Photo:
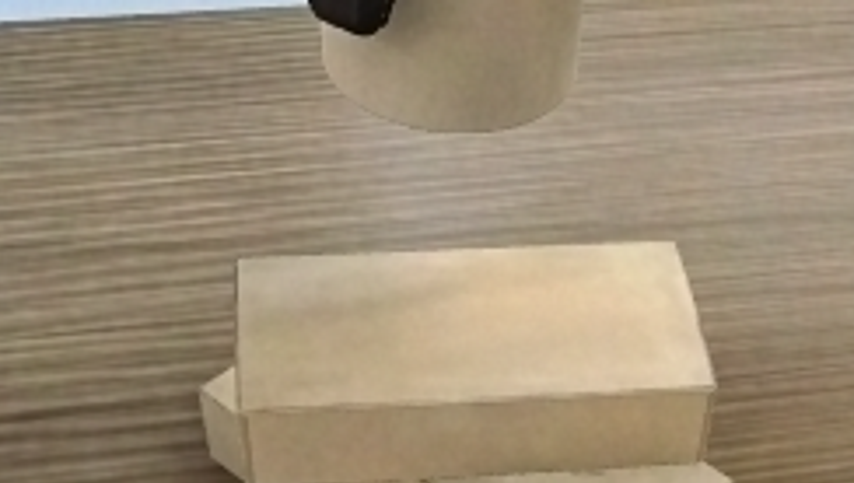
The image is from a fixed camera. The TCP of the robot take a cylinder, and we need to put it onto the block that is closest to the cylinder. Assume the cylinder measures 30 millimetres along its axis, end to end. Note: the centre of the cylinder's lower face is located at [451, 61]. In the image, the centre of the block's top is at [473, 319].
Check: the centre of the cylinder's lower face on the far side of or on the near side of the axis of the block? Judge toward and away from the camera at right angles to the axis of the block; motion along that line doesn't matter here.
Far side
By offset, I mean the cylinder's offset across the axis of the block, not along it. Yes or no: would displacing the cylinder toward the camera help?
Yes
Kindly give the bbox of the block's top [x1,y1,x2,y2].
[232, 240, 721, 411]
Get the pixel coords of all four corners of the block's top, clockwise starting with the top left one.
[232, 251], [680, 240], [721, 390], [236, 411]
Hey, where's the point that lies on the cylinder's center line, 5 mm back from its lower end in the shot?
[451, 21]
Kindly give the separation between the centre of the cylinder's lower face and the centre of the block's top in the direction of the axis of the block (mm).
36
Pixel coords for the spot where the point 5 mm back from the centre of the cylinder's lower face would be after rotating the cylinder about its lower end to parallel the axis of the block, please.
[451, 22]
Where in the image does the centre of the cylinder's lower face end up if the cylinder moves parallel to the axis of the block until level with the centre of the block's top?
[448, 299]
